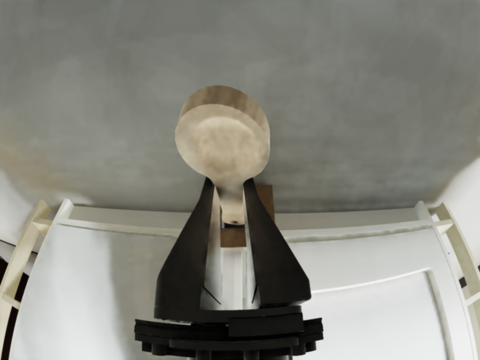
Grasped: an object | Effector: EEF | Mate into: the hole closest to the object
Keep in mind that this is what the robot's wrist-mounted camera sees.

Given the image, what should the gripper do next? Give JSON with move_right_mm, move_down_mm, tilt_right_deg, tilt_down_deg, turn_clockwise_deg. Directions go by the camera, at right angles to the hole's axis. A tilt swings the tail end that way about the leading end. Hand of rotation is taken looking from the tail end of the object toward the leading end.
{"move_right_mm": 0.6, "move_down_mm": -0.8, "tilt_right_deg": 1, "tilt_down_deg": 0, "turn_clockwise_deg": -6}
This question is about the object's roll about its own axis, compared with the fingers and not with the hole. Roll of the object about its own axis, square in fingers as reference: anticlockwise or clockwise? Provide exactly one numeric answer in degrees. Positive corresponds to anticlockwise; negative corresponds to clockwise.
-7
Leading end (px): (235, 220)
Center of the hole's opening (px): (236, 220)
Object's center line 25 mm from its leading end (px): (233, 213)
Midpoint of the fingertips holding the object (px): (230, 164)
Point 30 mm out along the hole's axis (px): (235, 212)
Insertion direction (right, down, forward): [0.01, 0.40, 0.92]
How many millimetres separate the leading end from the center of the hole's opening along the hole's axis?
Unclear from nearly end-on: roughly 1 to 23 mm. A look from the side would help.
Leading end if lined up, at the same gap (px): (235, 219)
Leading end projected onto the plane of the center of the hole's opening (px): (235, 221)
